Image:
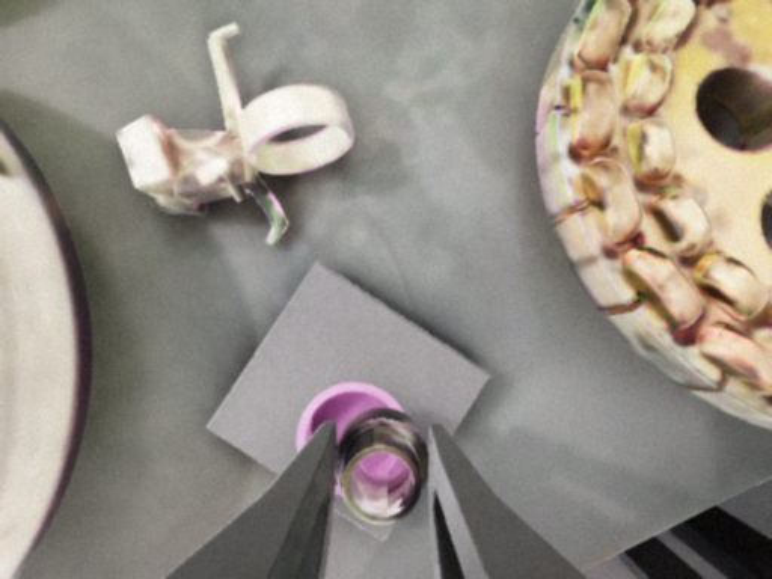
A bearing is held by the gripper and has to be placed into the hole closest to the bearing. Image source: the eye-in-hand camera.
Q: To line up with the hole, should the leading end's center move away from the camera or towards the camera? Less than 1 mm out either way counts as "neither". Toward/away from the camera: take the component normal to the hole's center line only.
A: away

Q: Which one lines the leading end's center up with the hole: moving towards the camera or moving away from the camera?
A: away

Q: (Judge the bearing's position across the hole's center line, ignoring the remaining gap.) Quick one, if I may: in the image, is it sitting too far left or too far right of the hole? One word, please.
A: right

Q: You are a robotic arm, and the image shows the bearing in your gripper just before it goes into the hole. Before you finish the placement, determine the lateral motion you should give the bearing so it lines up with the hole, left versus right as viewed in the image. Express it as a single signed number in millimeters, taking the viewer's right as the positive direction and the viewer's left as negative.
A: -8.5 mm

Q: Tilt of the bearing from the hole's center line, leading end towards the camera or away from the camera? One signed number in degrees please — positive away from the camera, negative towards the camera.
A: -1.4

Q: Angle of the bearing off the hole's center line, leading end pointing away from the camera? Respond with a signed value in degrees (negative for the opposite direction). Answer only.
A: -1.4

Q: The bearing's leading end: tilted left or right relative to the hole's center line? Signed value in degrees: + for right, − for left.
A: 1.4

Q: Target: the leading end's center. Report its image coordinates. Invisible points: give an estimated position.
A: (382, 451)

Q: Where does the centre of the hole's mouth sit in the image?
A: (353, 439)

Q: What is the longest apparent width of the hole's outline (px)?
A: 97

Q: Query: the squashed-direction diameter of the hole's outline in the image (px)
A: 95

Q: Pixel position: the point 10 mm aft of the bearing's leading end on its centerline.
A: (381, 467)

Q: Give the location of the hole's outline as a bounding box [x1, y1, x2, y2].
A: [305, 391, 401, 487]

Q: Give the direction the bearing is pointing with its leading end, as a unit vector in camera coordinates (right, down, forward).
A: [0.00, -0.01, 1.00]

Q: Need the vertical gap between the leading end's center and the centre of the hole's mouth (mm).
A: 14.8

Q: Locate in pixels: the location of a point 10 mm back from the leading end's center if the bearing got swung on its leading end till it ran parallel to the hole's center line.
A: (382, 466)

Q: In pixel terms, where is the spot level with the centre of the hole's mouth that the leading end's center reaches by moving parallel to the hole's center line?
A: (381, 433)
